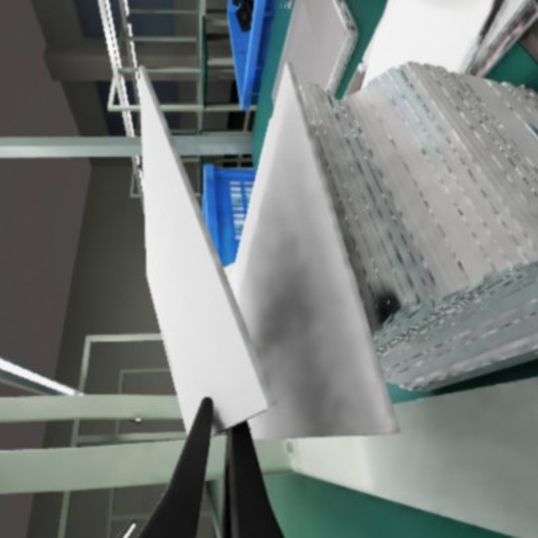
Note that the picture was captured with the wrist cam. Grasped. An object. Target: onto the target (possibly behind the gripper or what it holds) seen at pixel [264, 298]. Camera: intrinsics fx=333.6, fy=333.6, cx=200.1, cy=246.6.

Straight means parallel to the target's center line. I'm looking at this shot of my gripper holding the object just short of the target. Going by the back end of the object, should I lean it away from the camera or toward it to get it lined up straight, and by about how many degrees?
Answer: Away from the camera, 11°

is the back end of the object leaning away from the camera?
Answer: no

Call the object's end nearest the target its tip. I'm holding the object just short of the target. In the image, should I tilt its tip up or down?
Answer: Down
